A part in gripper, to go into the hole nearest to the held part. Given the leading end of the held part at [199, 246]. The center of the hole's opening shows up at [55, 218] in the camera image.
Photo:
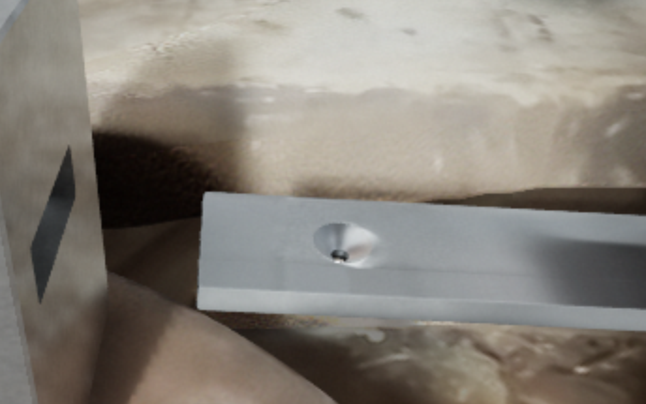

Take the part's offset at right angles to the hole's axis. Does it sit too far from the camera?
Yes.

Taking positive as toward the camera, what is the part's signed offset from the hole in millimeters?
-2.0 mm
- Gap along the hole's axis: 21.0 mm

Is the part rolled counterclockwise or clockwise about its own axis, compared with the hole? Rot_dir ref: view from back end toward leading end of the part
Counterclockwise
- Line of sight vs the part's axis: 89.7°
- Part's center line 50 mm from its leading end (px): [529, 263]

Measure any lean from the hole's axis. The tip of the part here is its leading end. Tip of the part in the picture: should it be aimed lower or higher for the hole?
lower

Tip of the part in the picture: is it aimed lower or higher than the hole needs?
higher

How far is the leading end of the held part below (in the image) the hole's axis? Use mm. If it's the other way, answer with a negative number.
4.1

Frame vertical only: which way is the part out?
Toward the bottom

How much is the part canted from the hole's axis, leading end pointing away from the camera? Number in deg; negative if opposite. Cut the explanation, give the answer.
-2.3

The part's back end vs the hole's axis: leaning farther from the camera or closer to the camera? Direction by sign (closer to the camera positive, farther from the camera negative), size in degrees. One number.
-2.3
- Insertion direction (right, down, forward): [-1.00, -0.01, -0.01]
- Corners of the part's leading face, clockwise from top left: [203, 190], [202, 212], [195, 311], [196, 287]
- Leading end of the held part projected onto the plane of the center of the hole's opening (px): [58, 245]
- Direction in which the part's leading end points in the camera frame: [-1.00, -0.06, -0.04]
